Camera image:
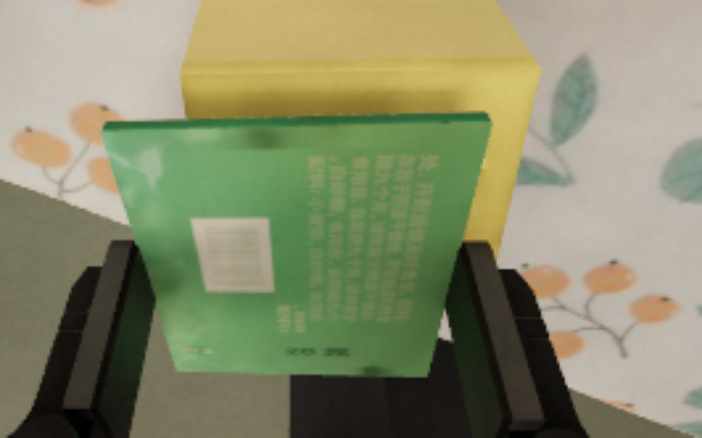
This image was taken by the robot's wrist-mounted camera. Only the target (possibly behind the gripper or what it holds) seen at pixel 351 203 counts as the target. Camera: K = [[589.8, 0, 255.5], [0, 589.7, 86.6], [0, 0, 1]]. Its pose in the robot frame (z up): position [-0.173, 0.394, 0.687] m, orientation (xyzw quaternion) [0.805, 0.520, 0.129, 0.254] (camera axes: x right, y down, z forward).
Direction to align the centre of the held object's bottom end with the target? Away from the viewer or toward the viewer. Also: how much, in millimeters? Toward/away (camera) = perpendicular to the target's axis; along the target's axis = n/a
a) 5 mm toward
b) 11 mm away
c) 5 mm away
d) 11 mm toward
d

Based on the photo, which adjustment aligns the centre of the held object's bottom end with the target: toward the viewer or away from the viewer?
toward

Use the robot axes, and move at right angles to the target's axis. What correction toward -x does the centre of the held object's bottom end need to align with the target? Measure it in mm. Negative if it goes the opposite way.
6

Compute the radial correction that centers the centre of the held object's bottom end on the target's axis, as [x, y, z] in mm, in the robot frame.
[-6.1, 16.3, 0.0]

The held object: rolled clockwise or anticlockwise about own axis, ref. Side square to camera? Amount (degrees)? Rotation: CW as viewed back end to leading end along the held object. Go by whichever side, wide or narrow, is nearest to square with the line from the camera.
anticlockwise, 2°

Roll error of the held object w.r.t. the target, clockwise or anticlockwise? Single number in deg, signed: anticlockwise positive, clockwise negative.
0

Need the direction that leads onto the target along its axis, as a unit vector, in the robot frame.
[0.00, 0.00, -1.00]

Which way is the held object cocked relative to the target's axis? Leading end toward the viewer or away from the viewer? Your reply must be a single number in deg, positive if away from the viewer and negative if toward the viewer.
-7

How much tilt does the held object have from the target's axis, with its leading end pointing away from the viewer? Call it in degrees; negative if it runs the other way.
-7

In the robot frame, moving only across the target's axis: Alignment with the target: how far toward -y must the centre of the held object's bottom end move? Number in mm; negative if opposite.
-16
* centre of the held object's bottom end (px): [295, 266]
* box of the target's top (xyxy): [176, 67, 545, 305]
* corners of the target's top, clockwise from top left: [176, 74], [545, 67], [487, 305], [211, 302]
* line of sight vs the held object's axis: 57°
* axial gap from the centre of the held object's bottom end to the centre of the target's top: 8 mm
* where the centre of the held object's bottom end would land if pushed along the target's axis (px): [295, 239]
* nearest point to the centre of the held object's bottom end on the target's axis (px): [353, 230]
